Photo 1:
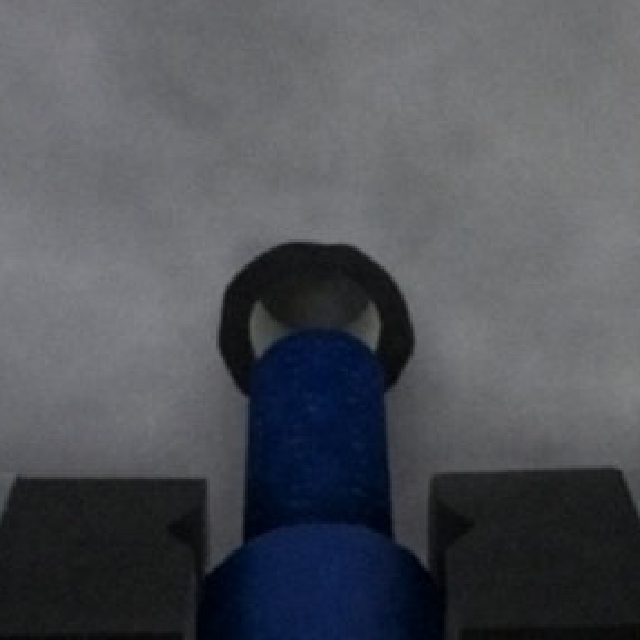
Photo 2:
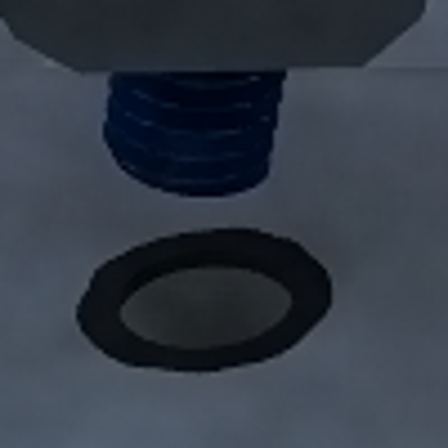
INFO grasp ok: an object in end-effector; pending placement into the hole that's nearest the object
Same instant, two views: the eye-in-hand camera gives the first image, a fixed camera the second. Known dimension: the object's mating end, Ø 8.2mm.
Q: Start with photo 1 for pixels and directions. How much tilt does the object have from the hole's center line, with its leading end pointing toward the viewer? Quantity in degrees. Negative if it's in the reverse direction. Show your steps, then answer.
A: Leading end at x=316, y=378
20 mm back along its center line: x=319, y=621
If it were straight, that would be at x=314, y=553
The difference has a component of 71.9 px away from the viewer
At about 18.33 px/mm, that's 71.9 / 18.33 = 3.9 mm
Its rear end leans asin(3.9 / 20) = 11° that way, so its leading end points toward the viewer
Answer: 11
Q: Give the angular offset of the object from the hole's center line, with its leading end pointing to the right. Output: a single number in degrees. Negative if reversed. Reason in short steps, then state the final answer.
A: Leading end at x=316, y=378
20 mm back along its center line: x=319, y=621
If it were straight, that would be at x=314, y=553
The difference has a component of 6.4 px to the right
At about 19.88 px/mm, that's 6.4 / 19.88 = 0.3 mm
Its rear end leans asin(0.3 / 20) = 1° that way, so its leading end points to the left
Answer: -1
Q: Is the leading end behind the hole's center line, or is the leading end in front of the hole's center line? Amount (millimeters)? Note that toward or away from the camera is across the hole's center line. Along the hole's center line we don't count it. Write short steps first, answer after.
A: Photo 1: leading end at x=316, y=378, hole at x=314, y=332
Photo 2: leading end at x=185, y=152, hole at x=205, y=298
Let g be the gap along the axis, d the offset away from photo 1's camera, and s the offset to the right in photo 1
s ≈ 0.2 mm
In photo 1 it looks 2.8 mm out along the axis: 0.4 g + 0.92 d = 2.8
In photo 2 it looks 7.0 mm out along the axis: 0.84 g - 0.12 d + 0.52 s = 7.0
Solving: g = 8.1 mm, d = -0.5 mm
Answer: 0.5 mm in front
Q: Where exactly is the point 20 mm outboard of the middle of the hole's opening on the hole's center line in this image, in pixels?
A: x=312, y=481
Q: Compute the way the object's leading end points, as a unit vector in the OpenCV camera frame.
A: [-0.04, -0.36, 0.93]
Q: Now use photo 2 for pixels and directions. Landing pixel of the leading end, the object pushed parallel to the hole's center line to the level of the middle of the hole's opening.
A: x=196, y=296
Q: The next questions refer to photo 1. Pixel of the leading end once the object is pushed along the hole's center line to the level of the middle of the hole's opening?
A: x=317, y=325
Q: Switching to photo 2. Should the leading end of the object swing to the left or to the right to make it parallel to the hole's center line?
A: right
